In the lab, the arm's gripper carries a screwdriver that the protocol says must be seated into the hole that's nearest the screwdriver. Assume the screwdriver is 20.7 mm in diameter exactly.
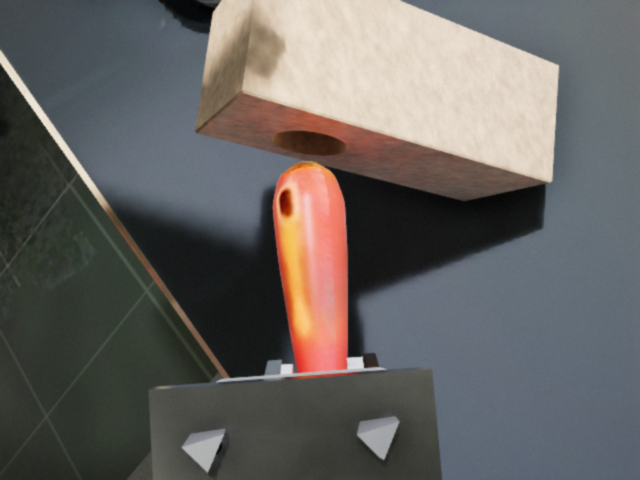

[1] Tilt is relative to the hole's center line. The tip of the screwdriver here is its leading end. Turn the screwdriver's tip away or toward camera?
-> toward

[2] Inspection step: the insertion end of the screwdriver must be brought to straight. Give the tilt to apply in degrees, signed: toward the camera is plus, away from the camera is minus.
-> 8°

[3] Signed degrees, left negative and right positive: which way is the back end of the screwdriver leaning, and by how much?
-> +11°
